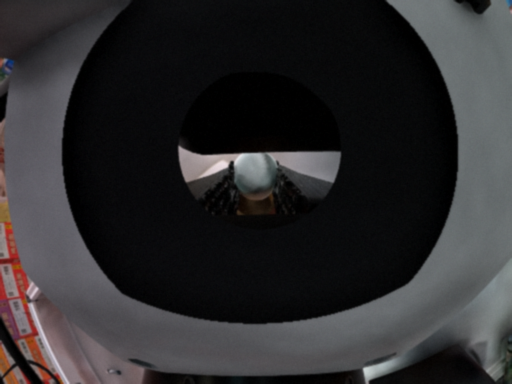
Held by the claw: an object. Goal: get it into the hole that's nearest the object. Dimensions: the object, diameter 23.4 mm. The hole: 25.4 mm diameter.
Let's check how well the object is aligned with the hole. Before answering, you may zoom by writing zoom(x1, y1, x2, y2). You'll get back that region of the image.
zoom(200, 120, 310, 230)
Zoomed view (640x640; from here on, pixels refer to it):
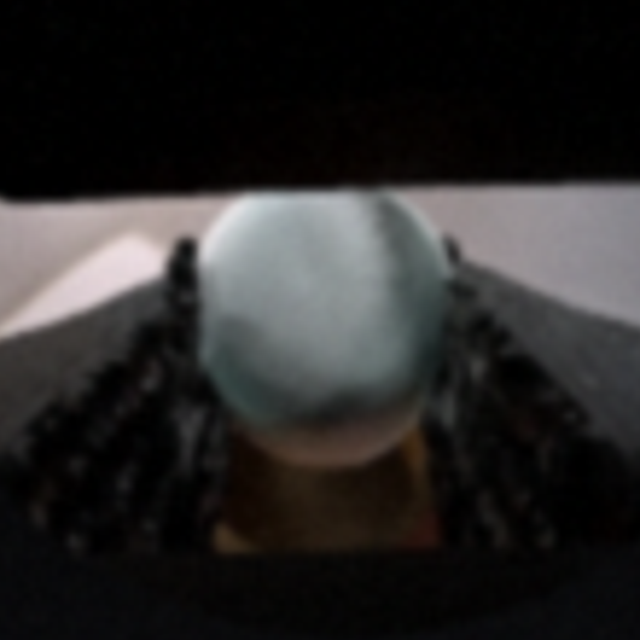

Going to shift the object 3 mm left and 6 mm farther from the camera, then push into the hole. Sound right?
Not yet. That move goes the wrong way. Tilt the object's tail end 14 deg farther from the camera, pivoting on its leading end. Shift the object 3 mm left and 6 mm closer to the camera. Then guide it straight in.

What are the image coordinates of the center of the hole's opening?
(307, 447)

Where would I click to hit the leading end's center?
(326, 356)

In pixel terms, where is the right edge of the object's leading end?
(437, 351)

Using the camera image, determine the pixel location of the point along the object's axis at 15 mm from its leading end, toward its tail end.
(323, 323)

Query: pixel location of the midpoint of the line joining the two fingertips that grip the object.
(324, 318)

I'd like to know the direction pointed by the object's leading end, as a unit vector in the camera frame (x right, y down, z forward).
[0.02, 0.17, 0.99]

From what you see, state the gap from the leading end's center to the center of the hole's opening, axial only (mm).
10

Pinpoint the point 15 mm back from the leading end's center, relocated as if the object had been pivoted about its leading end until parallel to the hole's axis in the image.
(324, 287)

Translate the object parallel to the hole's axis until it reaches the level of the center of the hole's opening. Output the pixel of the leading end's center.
(327, 395)

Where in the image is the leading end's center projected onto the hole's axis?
(304, 411)

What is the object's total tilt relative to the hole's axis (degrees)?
14
